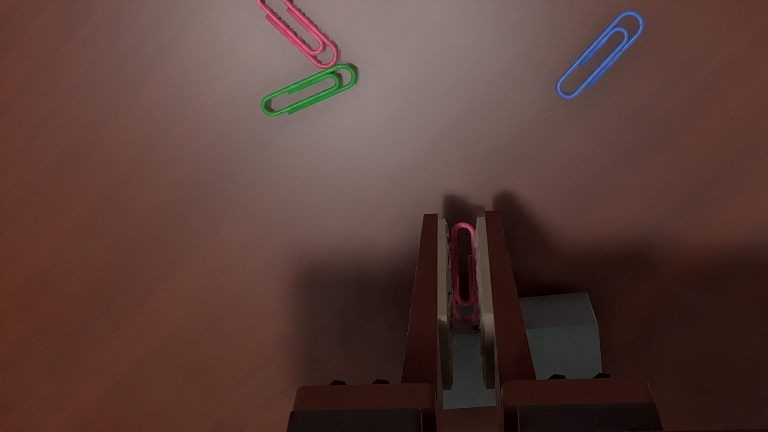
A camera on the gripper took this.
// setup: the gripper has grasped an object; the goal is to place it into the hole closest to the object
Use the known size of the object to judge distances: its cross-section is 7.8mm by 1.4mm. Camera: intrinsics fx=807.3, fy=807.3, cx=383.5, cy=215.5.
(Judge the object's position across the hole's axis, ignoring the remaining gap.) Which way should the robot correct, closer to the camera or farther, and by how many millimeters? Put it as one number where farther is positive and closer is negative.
-2 mm
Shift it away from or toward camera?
Toward
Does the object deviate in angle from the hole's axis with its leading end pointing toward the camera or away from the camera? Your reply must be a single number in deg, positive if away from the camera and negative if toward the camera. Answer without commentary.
1.5
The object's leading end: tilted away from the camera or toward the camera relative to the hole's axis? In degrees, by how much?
away, 1.5°
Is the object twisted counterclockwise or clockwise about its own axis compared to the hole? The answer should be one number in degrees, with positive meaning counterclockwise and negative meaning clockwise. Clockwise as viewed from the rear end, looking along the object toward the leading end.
-14.8
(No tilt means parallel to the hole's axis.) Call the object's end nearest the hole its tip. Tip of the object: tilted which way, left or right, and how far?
4.2° to the left
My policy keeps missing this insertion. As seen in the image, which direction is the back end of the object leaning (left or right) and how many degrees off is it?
Right, 4.2 degrees
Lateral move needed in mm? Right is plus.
6 mm
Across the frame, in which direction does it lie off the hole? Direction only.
left
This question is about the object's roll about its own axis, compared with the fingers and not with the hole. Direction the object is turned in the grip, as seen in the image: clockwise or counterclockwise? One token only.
clockwise
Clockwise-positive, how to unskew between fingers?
-16.9°
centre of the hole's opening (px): (490, 326)
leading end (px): (465, 322)
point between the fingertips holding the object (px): (462, 251)
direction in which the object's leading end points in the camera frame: [0.07, 0.96, 0.29]
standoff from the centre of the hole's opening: 1 mm
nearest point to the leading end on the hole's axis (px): (489, 322)
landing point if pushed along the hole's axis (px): (466, 325)
